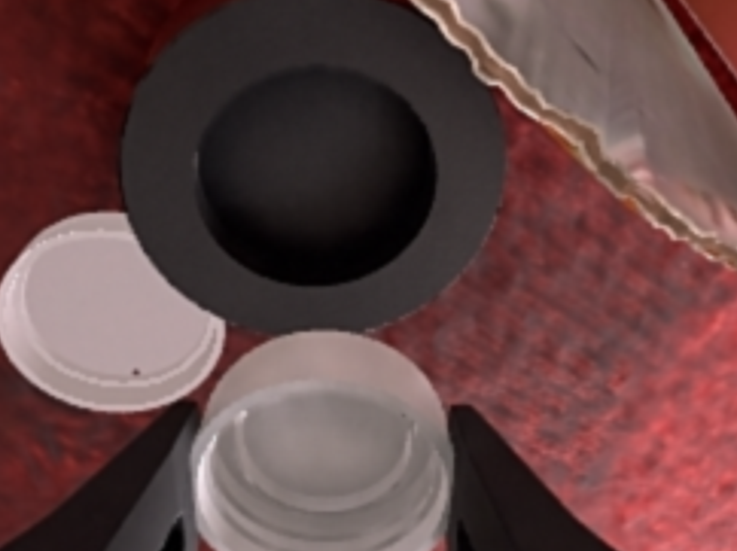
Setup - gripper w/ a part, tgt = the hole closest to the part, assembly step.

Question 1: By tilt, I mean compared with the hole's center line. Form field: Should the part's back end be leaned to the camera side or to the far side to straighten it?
The back end should be leaned 5° to the far side.
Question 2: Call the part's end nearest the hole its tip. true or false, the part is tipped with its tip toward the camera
false
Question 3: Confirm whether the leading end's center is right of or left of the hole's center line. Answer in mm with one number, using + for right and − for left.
-1.8
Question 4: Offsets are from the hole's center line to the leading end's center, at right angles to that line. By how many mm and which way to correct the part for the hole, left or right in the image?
1.8 mm right
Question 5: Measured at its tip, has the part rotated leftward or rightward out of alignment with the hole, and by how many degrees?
Rightward, 4°
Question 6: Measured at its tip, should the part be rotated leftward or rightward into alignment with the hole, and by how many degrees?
Leftward, 4°
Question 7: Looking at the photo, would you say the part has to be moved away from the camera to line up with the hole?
No
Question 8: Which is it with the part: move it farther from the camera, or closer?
Move it closer to the camera, 22.3 mm.
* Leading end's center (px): (325, 427)
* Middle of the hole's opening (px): (316, 184)
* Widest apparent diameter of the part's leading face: 235 px
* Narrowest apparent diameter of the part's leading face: 189 px
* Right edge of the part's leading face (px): (443, 421)
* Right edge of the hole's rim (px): (437, 175)
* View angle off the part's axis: 37 deg
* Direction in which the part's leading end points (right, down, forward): [-0.01, -0.46, 0.89]
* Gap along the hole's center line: 31.7 mm
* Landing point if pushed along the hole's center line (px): (316, 302)
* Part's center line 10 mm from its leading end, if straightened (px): (329, 478)
